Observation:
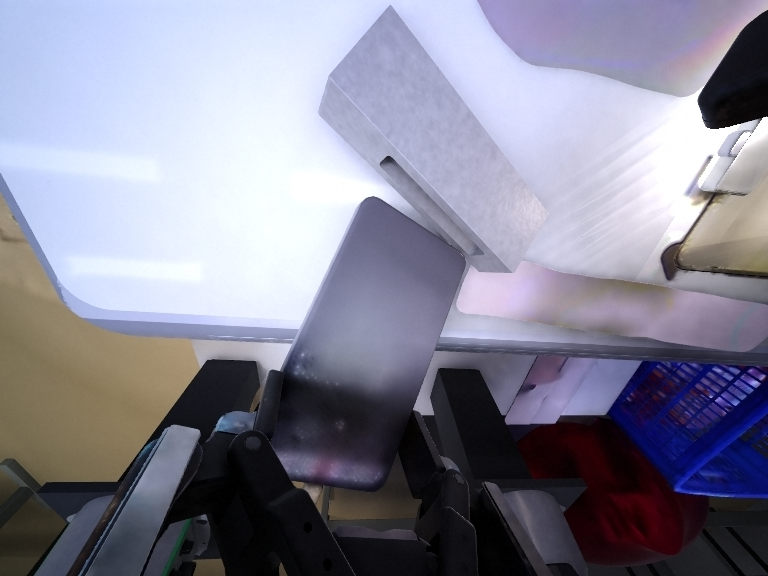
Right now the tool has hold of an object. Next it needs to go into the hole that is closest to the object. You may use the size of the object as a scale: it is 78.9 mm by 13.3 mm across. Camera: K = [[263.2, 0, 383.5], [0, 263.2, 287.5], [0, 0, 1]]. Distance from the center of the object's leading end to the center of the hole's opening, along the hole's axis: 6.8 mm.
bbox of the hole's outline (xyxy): [378, 154, 486, 255]
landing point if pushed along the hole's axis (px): (424, 219)
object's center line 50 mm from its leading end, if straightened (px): (373, 294)
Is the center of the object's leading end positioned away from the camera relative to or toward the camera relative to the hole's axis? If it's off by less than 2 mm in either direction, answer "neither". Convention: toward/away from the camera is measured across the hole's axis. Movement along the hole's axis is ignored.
away
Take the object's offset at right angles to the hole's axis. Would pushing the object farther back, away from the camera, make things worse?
Yes
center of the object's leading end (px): (418, 228)
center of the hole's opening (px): (434, 212)
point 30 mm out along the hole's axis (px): (406, 253)
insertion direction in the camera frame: [0.55, -0.82, 0.17]
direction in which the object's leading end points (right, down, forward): [0.38, -0.91, 0.17]
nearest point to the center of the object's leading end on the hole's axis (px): (428, 221)
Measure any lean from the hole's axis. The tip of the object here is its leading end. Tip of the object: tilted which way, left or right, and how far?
10.9° to the left
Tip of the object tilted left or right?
Left
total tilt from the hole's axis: 10.9°
